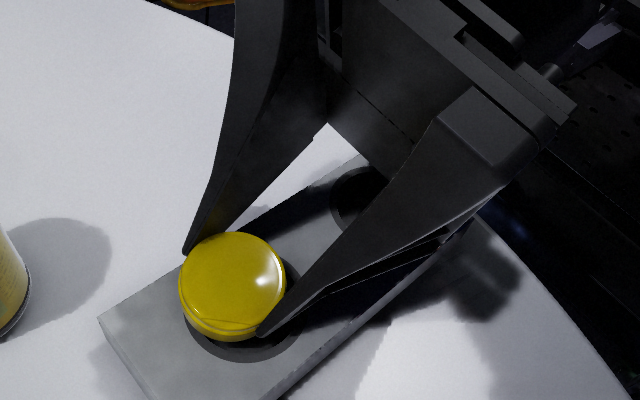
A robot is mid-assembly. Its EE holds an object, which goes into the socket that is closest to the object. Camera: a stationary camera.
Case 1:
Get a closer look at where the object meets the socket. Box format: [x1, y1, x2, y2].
[90, 180, 310, 400]
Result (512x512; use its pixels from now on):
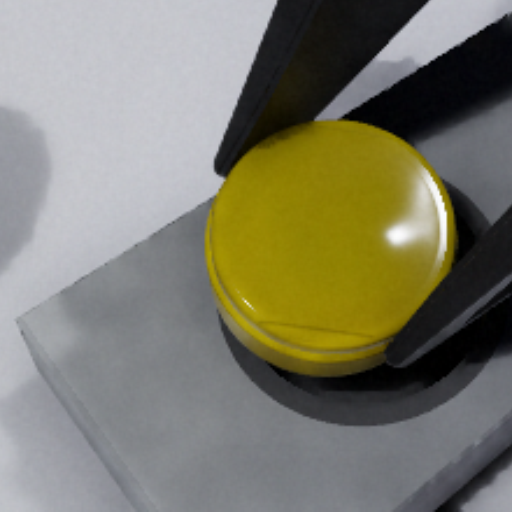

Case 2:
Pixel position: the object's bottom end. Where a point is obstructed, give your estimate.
(329, 259)

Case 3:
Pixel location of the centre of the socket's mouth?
(366, 282)

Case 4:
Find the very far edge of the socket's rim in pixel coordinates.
(372, 175)

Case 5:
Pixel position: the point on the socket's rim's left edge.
(239, 277)

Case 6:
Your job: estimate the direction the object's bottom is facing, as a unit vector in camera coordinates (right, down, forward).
[-0.22, 0.49, 0.85]

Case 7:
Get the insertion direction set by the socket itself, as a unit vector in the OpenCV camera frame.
[-0.15, 0.60, 0.79]

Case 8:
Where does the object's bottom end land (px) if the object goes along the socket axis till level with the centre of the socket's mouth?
(328, 270)

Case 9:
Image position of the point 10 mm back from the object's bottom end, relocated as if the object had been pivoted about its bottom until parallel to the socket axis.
(330, 231)

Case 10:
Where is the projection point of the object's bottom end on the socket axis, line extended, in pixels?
(367, 272)

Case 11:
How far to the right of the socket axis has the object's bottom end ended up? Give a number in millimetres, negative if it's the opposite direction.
-6.5

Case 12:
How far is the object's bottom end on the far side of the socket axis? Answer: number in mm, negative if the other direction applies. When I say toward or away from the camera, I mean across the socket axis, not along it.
+2.1

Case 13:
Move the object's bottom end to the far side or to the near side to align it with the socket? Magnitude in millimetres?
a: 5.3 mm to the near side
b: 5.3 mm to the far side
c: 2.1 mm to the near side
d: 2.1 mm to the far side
c

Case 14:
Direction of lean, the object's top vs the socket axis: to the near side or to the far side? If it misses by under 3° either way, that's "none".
near side

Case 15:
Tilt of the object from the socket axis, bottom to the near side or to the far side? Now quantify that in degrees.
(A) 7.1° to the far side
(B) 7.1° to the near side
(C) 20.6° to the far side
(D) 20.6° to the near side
A

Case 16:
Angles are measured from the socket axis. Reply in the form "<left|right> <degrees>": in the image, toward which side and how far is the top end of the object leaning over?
right 3.7

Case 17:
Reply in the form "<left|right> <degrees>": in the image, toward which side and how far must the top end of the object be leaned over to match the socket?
left 3.7
